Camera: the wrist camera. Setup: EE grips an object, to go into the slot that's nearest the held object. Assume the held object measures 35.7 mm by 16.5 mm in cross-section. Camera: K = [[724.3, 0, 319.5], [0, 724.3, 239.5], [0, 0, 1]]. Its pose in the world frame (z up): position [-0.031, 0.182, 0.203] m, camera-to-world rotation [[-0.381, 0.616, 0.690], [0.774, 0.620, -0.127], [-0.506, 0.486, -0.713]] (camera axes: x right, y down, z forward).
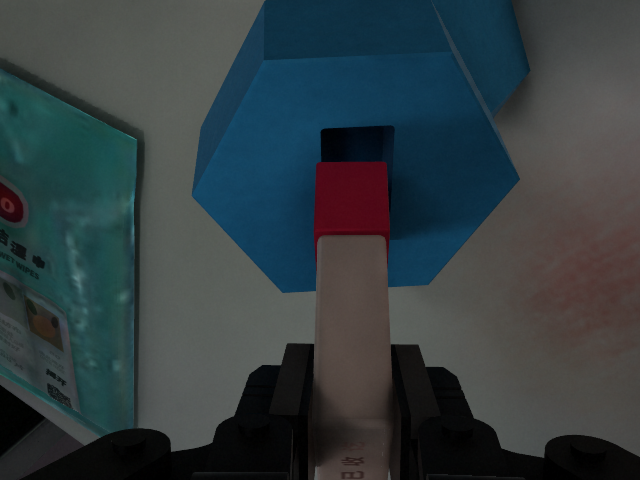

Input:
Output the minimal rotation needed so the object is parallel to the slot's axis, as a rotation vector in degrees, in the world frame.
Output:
[0, -10, 7]

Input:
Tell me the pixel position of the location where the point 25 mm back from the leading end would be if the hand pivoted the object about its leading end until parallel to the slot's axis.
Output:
[360, 279]

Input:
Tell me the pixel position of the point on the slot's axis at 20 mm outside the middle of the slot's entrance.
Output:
[364, 239]

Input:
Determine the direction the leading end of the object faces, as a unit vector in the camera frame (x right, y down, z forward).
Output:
[0.02, -0.79, 0.62]

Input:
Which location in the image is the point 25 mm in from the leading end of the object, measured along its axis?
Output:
[351, 293]

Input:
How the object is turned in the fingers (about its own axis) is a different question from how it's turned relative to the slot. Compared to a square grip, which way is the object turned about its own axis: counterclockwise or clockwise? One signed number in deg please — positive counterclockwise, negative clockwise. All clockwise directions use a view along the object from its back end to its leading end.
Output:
1

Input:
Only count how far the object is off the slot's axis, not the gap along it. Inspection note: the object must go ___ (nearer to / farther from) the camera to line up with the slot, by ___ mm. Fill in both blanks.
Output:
Nearer to, 1.3 mm

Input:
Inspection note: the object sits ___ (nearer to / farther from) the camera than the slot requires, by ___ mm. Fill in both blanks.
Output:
Farther from, 1.3 mm

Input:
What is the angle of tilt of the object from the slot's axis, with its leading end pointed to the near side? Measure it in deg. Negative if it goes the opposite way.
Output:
10

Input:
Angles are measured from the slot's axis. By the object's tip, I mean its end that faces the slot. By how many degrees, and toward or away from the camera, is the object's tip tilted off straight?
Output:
10 degrees, toward the camera.

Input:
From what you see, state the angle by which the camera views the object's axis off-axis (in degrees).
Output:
50°

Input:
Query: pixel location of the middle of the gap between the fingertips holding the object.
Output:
[352, 400]

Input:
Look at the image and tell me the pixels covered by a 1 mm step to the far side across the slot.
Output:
3.1

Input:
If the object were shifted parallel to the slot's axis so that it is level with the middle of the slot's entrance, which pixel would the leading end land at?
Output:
[349, 194]

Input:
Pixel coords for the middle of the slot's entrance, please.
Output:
[356, 188]

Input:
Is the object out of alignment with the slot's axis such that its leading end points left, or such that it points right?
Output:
right

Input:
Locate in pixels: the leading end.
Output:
[351, 210]

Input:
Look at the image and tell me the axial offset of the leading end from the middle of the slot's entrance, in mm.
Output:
6.9 mm

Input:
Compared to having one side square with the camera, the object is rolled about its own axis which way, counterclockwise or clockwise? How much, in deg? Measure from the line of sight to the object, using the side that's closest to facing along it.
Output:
0°

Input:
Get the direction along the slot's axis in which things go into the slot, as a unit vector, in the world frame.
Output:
[0.14, -0.54, -0.83]

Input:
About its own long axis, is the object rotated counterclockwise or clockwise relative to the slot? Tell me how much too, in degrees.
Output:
counterclockwise, 1°

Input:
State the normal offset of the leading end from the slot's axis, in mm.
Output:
2.6 mm

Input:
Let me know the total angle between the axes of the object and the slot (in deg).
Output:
12°
